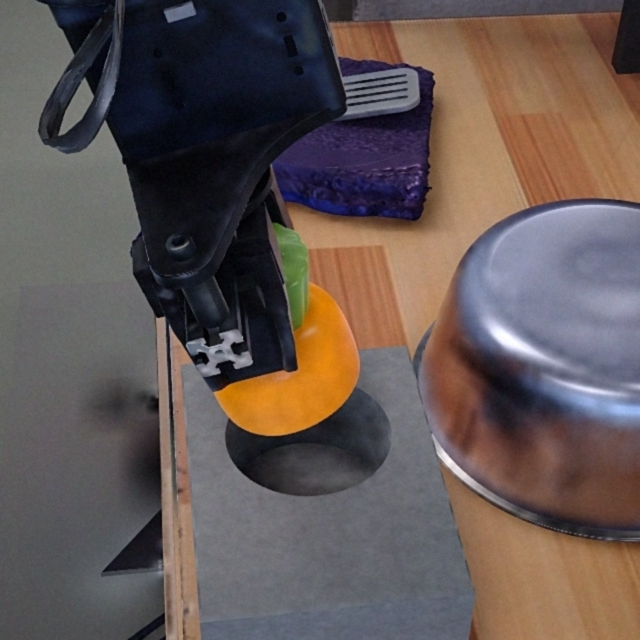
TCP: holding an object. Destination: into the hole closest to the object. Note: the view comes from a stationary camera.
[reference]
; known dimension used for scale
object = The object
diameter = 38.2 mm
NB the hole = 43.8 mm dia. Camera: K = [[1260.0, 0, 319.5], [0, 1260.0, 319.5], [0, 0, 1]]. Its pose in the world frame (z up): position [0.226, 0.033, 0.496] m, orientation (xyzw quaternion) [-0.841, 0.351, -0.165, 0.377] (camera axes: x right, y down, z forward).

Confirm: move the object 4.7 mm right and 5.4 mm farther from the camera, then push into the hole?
No. That move goes the wrong way. Tilt the object's top 15.8° right and 4.7° farther from the camera, pivoting on its leading end. Move the object 4.7 mm right and 5.4 mm closer to the camera. Then push it straight in.
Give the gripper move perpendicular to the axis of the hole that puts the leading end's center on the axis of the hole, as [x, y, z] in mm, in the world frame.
[-0.5, -7.1, 0.0]
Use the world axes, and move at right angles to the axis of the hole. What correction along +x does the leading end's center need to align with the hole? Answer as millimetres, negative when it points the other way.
-0.5
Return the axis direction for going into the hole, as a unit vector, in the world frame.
[0.00, 0.00, -1.00]
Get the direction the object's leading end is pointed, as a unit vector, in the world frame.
[0.25, -0.14, -0.96]
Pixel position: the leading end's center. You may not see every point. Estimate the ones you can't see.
[290, 380]
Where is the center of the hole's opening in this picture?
[308, 433]
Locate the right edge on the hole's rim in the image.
[392, 433]
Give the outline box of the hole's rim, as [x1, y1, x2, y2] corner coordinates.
[225, 376, 391, 495]
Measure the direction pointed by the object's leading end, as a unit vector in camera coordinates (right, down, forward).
[0.26, 0.67, 0.70]
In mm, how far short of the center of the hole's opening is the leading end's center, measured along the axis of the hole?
14.3 mm
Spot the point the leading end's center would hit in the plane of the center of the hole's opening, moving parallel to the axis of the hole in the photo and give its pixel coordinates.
[290, 418]
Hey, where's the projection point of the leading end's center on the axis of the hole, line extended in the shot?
[308, 394]
